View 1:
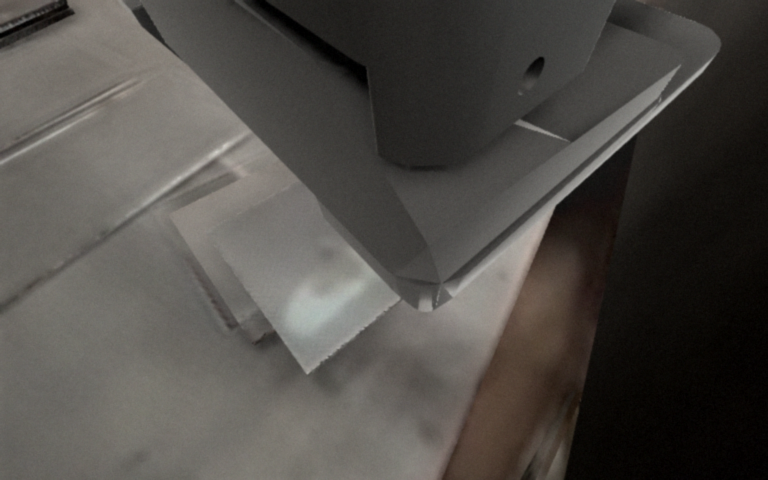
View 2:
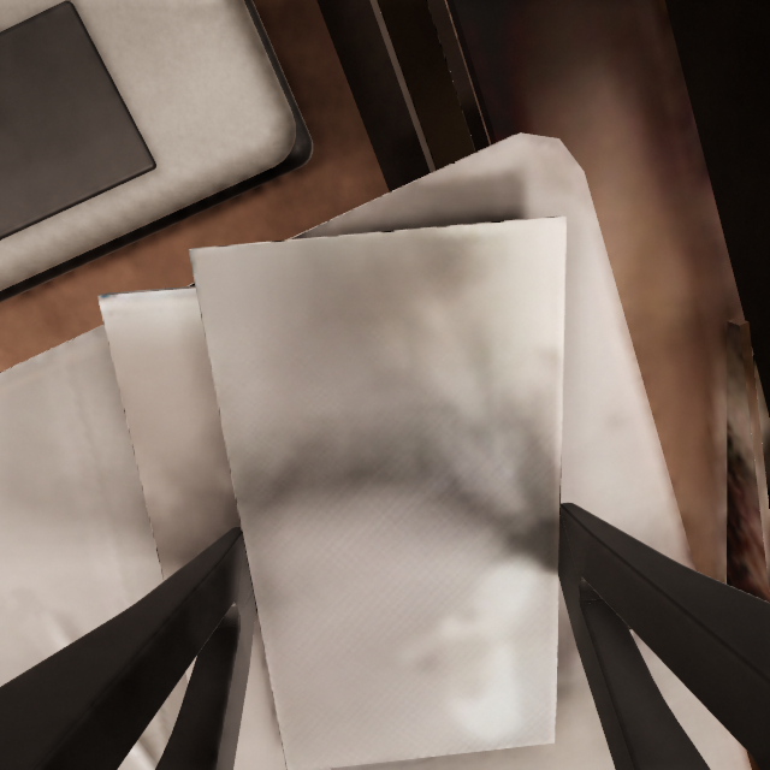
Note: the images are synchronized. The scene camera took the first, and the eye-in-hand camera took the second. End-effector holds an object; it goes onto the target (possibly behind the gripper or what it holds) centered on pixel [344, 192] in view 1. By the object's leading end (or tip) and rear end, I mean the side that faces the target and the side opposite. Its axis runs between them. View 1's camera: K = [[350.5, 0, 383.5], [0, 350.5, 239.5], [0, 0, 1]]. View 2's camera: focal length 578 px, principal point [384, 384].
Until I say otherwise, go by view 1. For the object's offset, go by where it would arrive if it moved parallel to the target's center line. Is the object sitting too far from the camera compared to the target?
No
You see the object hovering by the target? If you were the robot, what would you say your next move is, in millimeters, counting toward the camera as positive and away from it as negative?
-9.5 mm
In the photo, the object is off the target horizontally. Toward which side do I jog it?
The left side
